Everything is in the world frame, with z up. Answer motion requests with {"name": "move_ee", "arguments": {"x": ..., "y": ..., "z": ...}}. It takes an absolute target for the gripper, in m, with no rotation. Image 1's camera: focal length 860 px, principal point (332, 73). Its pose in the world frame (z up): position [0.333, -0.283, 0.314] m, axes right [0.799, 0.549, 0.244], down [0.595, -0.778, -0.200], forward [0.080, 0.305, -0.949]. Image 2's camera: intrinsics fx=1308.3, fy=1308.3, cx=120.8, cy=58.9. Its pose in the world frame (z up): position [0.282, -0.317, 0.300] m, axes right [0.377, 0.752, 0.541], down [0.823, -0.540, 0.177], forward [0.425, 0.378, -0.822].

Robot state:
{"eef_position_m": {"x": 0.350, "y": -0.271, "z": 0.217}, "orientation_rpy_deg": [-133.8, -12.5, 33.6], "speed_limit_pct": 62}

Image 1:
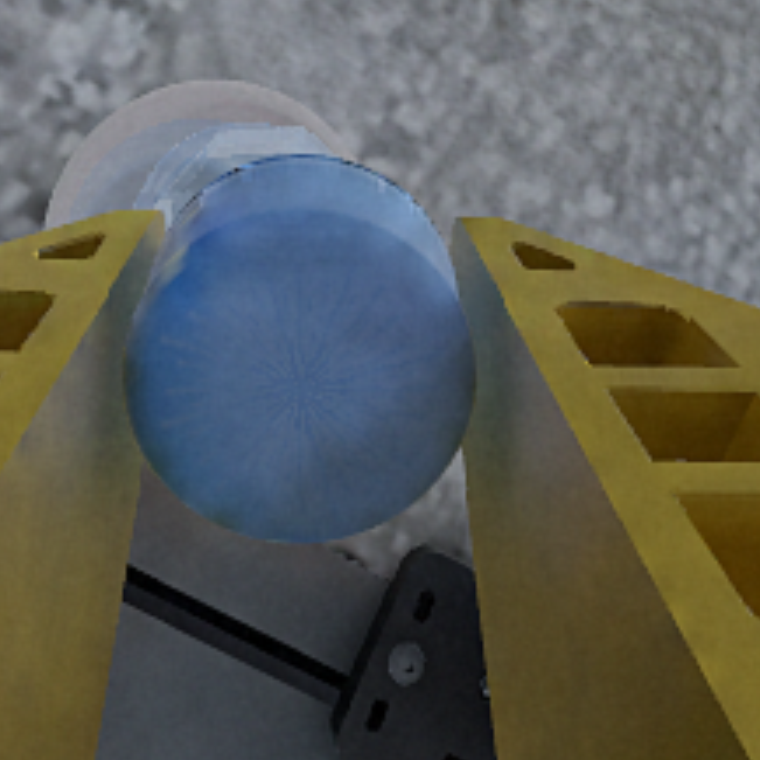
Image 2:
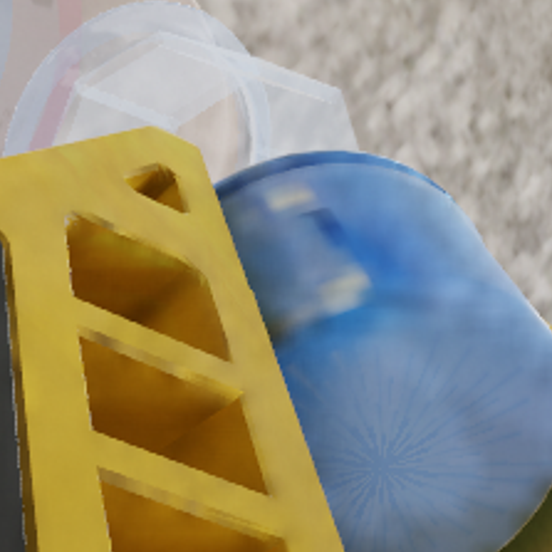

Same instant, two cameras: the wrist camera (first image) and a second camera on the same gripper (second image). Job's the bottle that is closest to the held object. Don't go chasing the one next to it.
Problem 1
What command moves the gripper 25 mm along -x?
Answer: {"name": "move_ee", "arguments": {"x": 0.325, "y": -0.271, "z": 0.217}}
